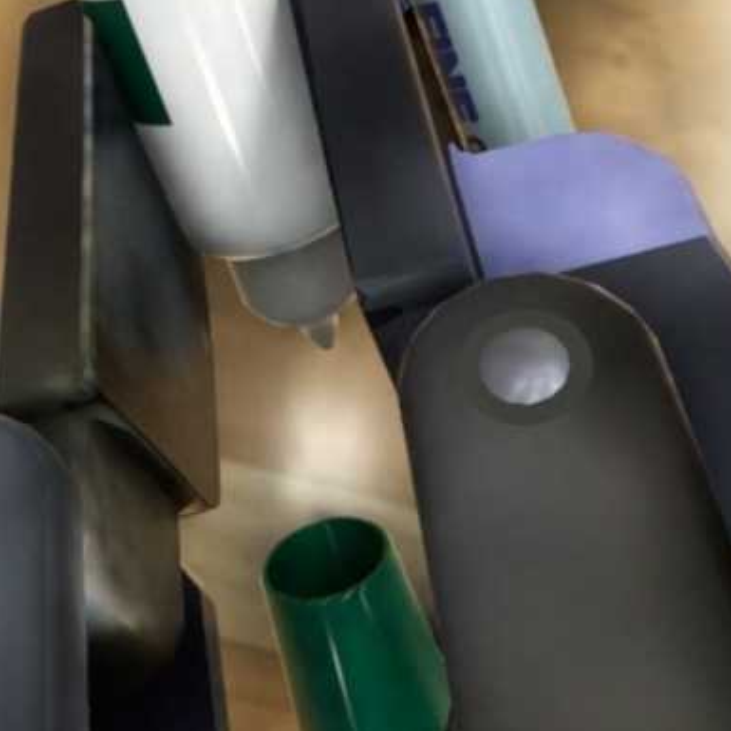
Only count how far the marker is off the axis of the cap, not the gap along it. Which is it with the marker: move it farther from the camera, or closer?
Move it farther from the camera, 10.1 mm.
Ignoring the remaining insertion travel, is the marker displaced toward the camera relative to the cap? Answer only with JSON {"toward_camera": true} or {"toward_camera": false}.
{"toward_camera": true}
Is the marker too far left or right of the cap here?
right
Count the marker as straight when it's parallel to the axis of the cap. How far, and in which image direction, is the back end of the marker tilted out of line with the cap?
2.2° to the left
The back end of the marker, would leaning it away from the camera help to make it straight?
Yes
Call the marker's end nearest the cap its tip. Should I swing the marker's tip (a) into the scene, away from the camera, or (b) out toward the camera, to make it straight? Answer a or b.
b
